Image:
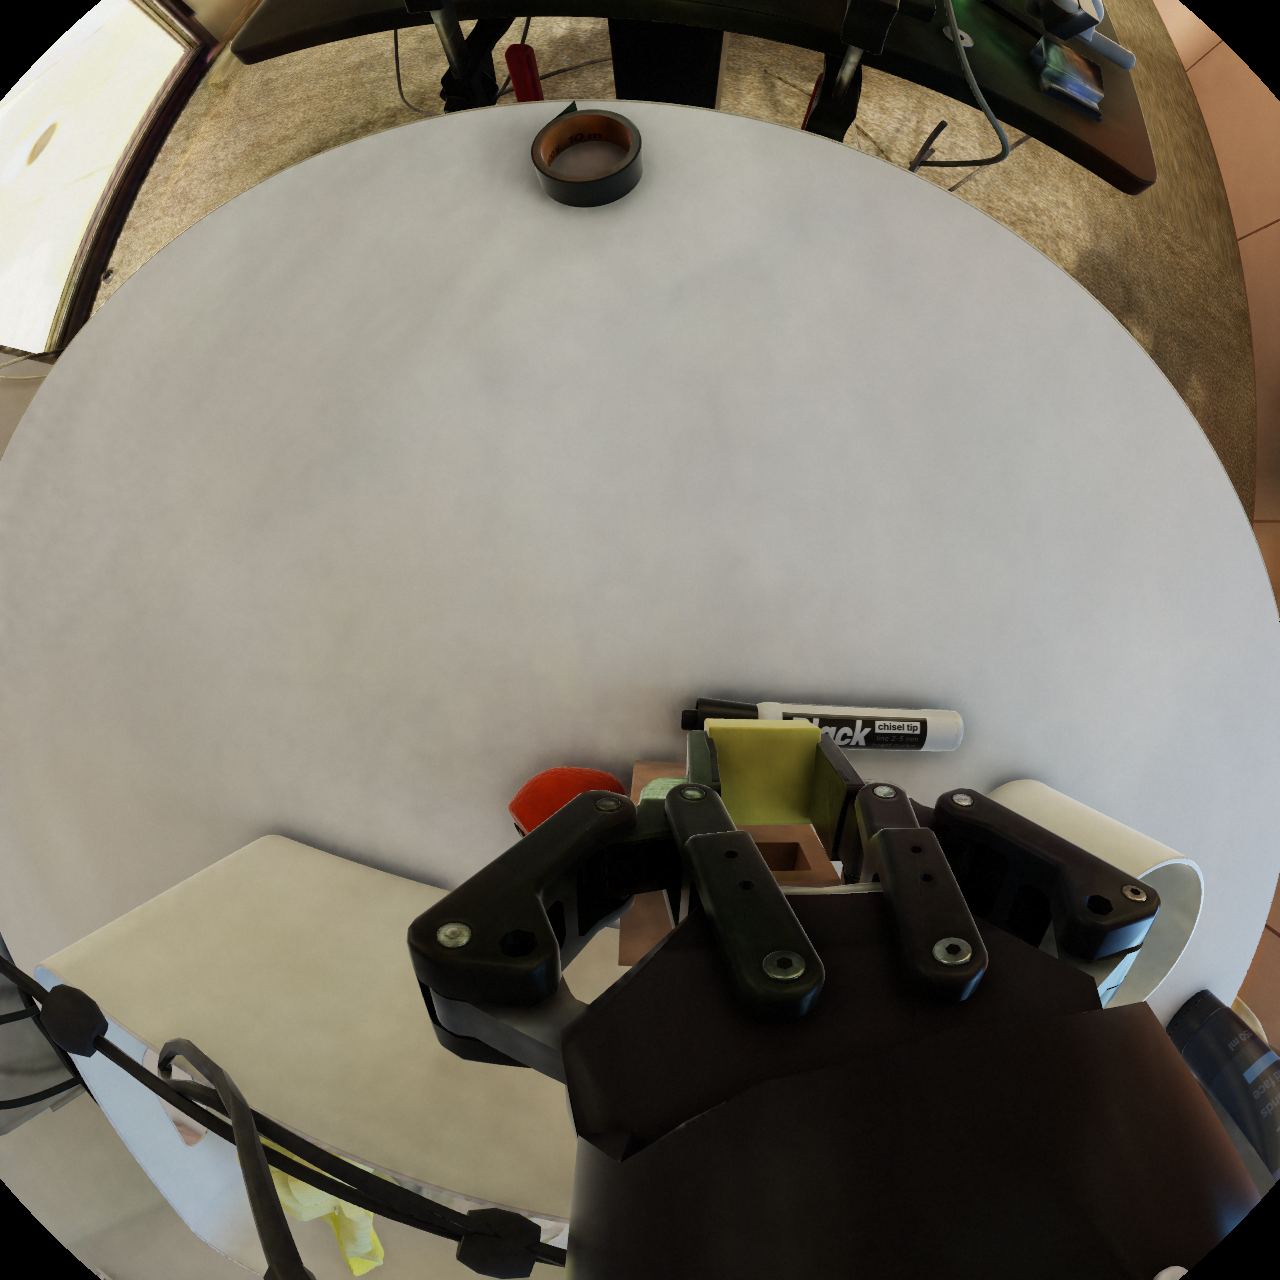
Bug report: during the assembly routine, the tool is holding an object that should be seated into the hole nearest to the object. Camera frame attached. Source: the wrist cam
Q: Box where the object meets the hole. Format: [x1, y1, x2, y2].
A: [620, 680, 870, 930]
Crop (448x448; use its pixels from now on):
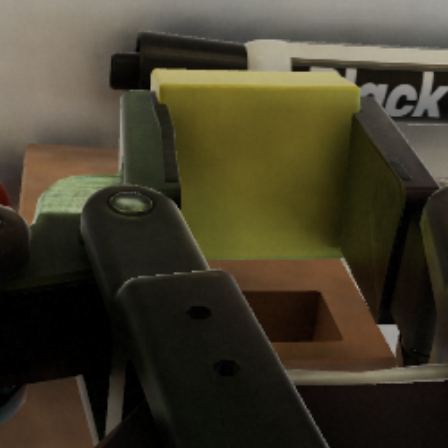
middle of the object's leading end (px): [242, 245]
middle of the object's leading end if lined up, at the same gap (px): [240, 259]
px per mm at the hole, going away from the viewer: 2.9
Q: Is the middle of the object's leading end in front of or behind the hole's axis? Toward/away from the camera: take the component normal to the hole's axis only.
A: behind
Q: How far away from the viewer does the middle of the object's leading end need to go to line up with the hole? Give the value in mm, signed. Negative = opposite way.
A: -5.7
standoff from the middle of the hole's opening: 10.4 mm
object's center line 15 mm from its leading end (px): [248, 158]
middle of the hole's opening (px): [233, 315]
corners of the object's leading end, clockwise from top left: [142, 230], [323, 230], [347, 259], [150, 260]
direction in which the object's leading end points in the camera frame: [-0.03, 1.00, 0.02]
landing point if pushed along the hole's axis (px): [235, 299]
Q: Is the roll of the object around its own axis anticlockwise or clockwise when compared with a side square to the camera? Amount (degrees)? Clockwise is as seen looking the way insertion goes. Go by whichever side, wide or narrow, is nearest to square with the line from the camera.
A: 11° anticlockwise
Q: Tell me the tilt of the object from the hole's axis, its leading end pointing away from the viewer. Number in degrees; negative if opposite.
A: -7
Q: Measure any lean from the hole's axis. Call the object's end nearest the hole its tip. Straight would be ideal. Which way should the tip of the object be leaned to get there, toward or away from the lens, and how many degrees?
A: Away from the lens, 7°
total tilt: 7°
